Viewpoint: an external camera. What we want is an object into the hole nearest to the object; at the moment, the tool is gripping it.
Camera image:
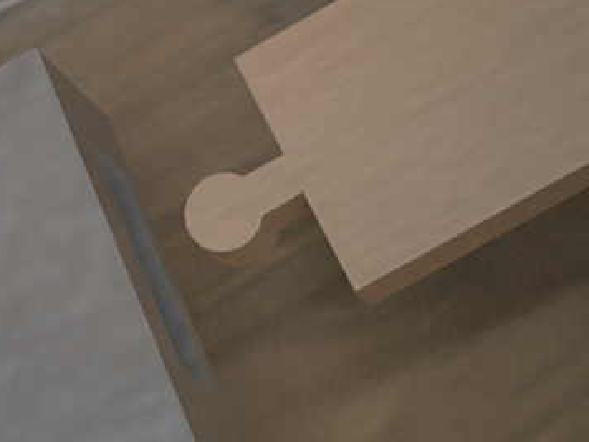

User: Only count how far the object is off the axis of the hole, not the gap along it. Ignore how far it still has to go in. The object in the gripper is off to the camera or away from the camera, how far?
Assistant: Away from the camera, 3.6 mm.
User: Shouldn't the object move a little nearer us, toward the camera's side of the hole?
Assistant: Yes
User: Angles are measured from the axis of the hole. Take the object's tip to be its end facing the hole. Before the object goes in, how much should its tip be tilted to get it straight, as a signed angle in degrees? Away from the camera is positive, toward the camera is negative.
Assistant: +3°
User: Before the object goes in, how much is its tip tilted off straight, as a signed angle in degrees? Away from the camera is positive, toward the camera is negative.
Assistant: -3°
